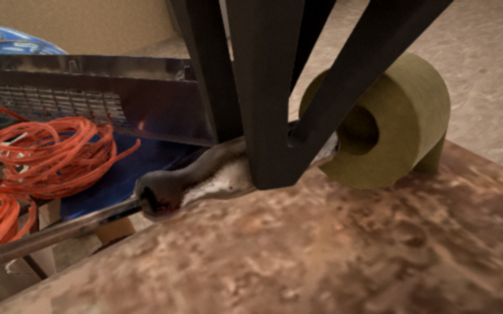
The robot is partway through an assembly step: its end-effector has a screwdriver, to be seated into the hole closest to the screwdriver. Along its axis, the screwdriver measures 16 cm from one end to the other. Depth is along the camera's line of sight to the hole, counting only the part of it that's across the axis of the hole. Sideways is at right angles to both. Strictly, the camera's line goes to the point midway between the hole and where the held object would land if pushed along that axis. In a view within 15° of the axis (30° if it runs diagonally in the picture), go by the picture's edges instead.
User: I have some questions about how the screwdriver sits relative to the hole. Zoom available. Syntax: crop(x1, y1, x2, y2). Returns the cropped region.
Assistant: crop(170, 0, 430, 260)
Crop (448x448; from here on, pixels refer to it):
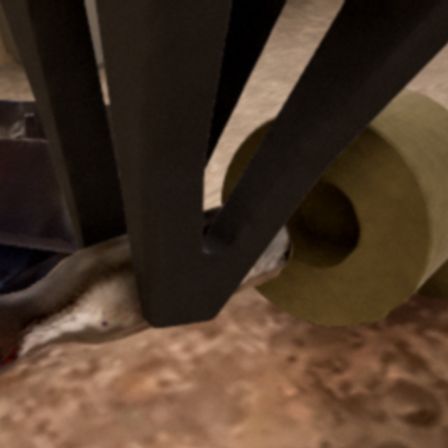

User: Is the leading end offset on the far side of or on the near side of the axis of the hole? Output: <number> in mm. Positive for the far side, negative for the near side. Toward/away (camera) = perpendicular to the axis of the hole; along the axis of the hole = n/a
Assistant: +7.0

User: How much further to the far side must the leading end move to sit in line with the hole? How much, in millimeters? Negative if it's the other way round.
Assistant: -7.0

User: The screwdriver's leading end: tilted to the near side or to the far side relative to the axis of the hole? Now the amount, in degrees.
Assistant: Near side, 11.6°

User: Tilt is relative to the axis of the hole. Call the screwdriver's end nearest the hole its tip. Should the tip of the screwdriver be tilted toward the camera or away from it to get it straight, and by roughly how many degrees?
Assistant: Away from the camera, 11.6°
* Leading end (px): (270, 234)
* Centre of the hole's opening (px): (313, 224)
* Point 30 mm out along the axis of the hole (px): (231, 275)
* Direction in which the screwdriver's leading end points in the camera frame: [0.82, -0.29, 0.49]
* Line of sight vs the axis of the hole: 32.5°
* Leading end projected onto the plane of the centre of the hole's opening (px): (281, 227)
